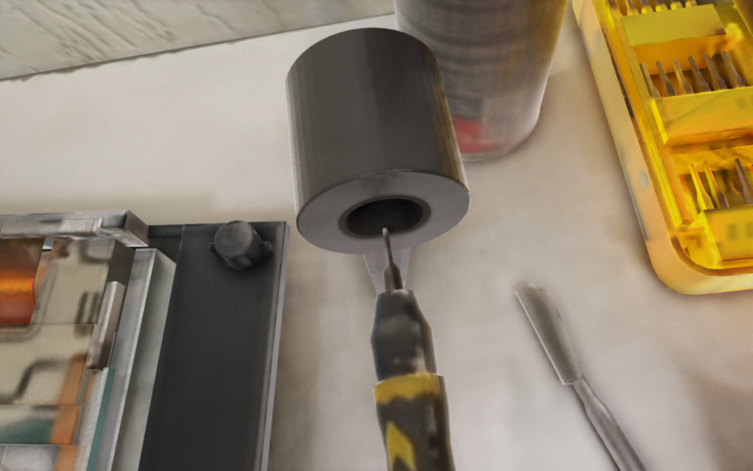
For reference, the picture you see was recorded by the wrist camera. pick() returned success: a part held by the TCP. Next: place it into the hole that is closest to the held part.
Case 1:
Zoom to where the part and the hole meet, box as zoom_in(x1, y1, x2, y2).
zoom_in(210, 100, 550, 440)
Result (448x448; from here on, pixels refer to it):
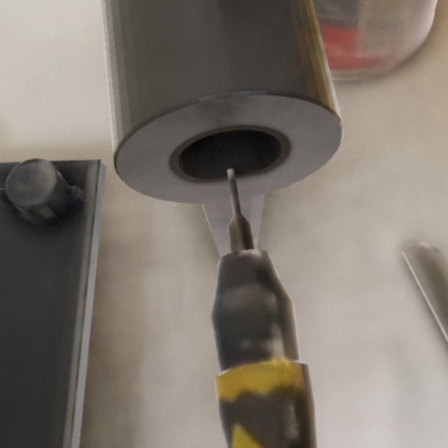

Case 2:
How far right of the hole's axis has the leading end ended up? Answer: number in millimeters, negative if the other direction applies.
0

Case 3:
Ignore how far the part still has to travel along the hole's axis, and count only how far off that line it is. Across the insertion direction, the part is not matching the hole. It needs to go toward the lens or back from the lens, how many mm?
Toward the lens, 2 mm.

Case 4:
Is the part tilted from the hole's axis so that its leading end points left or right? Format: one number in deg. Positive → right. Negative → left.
1

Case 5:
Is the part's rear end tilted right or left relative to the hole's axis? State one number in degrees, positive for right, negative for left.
-1
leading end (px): (230, 169)
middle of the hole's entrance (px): (230, 156)
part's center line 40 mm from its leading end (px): (265, 400)
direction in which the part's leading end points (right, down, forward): [-0.13, -0.90, 0.42]
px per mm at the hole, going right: 5.6
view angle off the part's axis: 65°
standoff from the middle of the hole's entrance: 1 mm
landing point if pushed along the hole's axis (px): (229, 162)
